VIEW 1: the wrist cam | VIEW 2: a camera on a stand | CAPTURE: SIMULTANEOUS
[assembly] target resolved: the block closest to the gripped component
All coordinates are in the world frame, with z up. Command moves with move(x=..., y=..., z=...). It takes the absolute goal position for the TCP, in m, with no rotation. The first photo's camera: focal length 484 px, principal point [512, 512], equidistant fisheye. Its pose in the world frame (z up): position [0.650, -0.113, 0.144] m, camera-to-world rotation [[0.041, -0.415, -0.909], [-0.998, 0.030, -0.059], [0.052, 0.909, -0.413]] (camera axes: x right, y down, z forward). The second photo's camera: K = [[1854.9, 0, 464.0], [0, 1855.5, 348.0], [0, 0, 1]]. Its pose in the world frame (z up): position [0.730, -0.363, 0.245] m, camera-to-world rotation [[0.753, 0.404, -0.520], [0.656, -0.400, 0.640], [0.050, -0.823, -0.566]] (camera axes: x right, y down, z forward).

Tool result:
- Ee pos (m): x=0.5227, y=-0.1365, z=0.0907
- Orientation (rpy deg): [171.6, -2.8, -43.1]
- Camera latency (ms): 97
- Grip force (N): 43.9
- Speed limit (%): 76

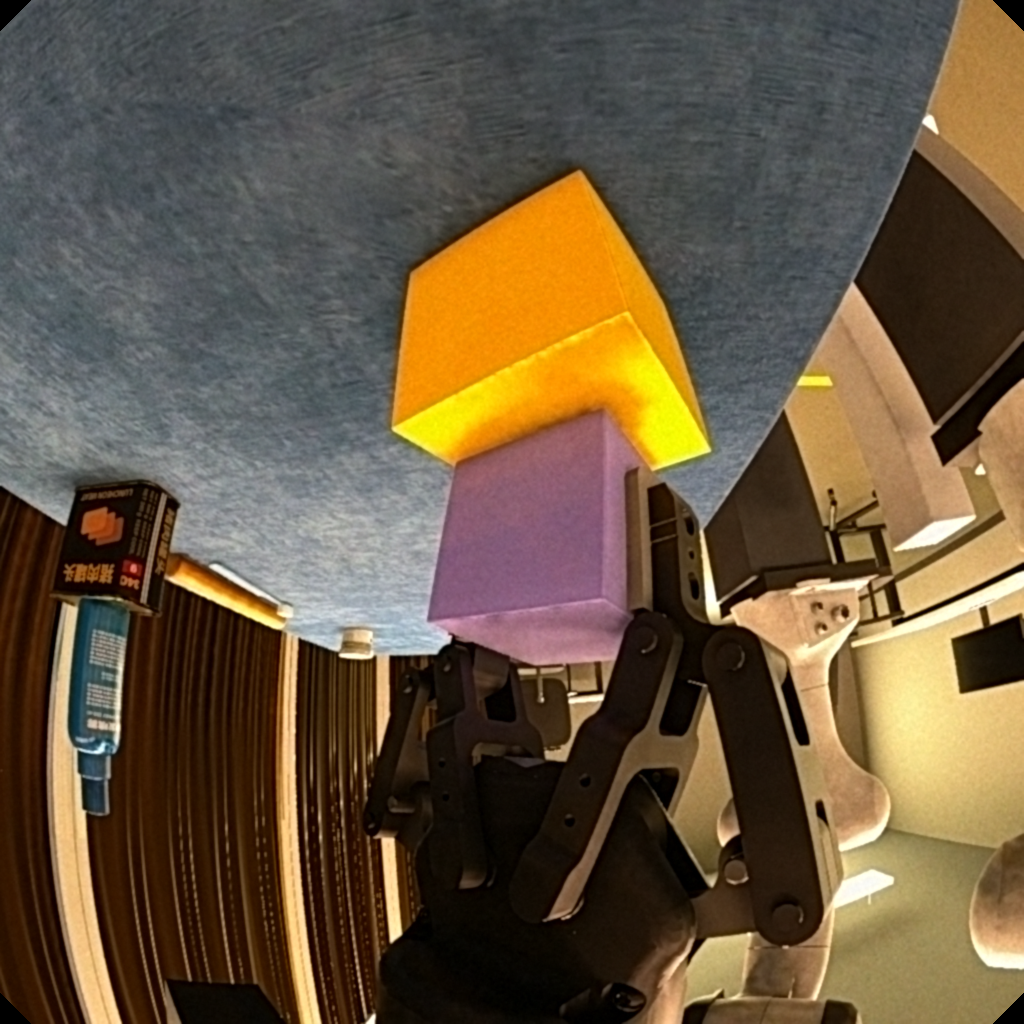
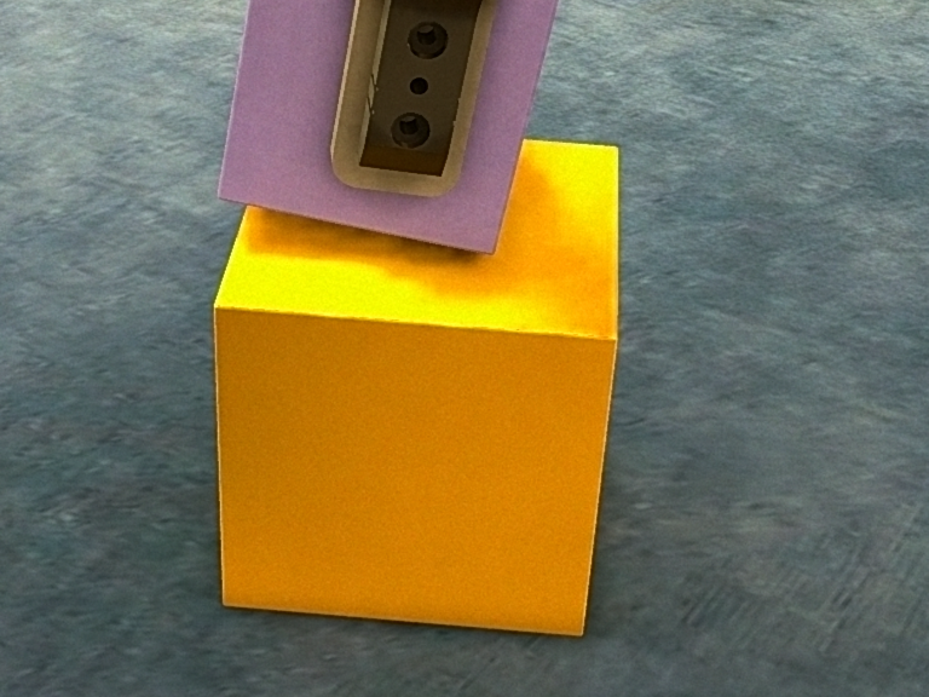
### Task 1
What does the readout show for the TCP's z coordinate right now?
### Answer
0.0907 m
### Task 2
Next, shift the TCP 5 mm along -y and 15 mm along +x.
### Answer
move(x=0.5377, y=-0.1415, z=0.0907)
